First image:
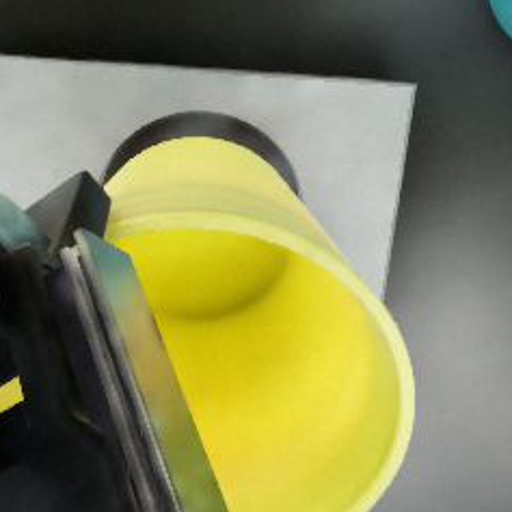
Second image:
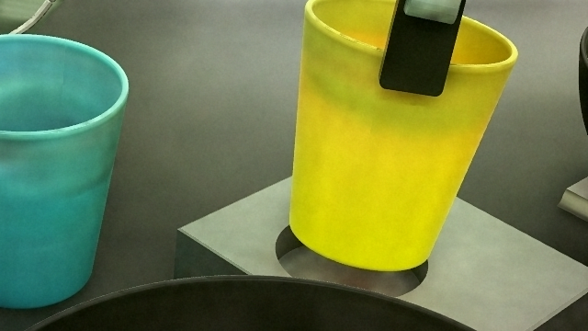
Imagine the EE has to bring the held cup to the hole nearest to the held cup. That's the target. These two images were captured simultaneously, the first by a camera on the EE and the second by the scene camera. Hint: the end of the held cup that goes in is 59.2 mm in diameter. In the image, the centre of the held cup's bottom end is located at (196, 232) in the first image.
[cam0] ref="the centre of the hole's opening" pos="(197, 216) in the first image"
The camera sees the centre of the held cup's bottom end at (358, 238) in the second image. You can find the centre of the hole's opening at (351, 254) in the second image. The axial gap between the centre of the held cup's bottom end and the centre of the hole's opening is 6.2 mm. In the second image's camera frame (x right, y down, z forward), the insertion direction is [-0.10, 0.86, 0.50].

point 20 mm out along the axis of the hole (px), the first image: (196, 232)

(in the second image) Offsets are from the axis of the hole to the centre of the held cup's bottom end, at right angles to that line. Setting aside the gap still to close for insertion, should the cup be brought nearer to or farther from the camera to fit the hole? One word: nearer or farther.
nearer
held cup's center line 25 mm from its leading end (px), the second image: (373, 179)
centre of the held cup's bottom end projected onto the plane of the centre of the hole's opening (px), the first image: (197, 227)

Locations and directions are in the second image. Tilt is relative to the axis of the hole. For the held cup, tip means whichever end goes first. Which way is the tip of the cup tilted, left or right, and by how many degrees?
Left, 4.5 degrees

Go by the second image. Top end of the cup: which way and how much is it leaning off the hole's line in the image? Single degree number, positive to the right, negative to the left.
4.5°
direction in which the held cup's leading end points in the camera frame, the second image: [-0.20, 0.91, 0.37]
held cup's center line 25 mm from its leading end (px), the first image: (195, 270)
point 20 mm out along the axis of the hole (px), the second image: (358, 211)

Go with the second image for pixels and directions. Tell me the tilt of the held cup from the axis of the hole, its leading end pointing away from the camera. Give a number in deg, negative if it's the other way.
-8.7
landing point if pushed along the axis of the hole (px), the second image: (356, 251)
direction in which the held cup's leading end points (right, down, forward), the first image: [0.06, -0.43, 0.90]

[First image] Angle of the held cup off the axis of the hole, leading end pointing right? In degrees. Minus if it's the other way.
-0.8
